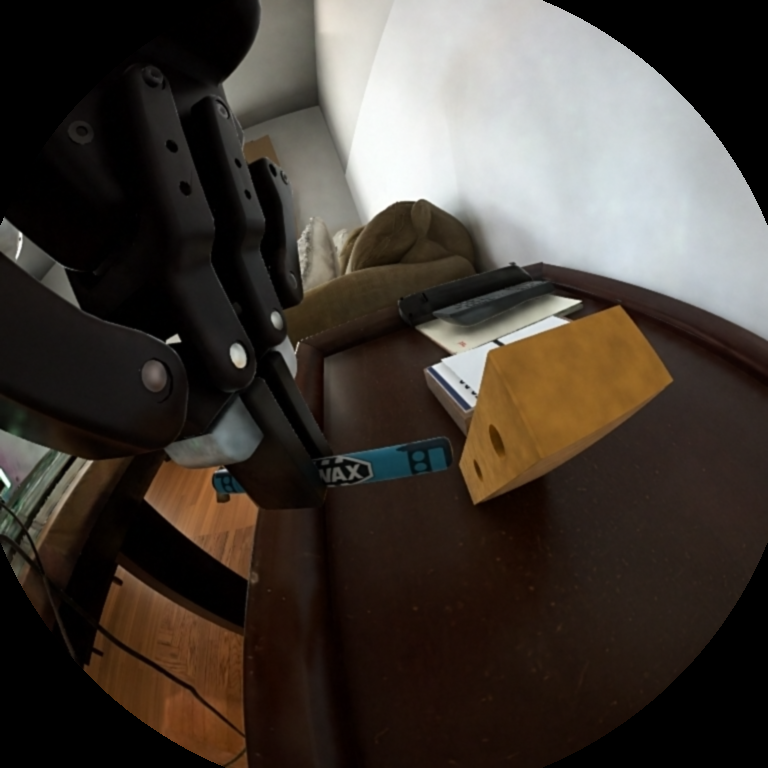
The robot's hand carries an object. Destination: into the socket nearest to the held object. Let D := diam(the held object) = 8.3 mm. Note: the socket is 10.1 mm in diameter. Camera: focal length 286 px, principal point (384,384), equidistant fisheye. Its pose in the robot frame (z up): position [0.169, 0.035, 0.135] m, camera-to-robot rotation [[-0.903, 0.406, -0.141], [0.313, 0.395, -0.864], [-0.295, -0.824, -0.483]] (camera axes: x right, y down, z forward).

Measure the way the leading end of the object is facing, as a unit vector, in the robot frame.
[-0.93, 0.37, -0.02]

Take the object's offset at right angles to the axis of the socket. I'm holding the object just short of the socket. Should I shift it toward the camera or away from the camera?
I should shift it away from the camera.

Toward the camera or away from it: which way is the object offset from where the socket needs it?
Toward

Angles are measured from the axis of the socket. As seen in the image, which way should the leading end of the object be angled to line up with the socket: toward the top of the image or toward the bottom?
top

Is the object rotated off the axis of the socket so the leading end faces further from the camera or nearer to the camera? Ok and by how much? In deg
Nearer, 6 degrees

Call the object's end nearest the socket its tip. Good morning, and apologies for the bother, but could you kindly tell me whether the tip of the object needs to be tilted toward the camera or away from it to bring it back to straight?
Away

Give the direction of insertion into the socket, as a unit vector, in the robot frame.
[-0.98, 0.19, 0.00]

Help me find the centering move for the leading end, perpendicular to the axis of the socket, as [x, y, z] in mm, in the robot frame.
[-0.1, -0.4, -3.6]

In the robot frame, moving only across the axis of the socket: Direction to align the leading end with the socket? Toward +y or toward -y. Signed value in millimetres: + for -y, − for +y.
+0.4

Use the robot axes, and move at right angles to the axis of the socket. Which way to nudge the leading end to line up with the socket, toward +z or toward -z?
-z

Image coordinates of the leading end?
(452,450)

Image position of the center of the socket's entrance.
(496,442)

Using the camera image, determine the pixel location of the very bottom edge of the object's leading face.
(455,465)

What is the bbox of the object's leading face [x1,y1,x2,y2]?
[449, 435, 455, 465]

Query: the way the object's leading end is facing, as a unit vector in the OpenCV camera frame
[0.96, -0.22, -0.17]

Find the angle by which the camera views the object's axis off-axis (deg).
89 degrees

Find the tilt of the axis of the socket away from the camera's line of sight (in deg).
74 degrees

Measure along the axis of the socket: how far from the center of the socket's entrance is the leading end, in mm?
12.2 mm

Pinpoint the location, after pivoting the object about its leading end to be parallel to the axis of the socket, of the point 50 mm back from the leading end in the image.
(273,503)

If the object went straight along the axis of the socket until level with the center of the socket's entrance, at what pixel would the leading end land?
(496,433)
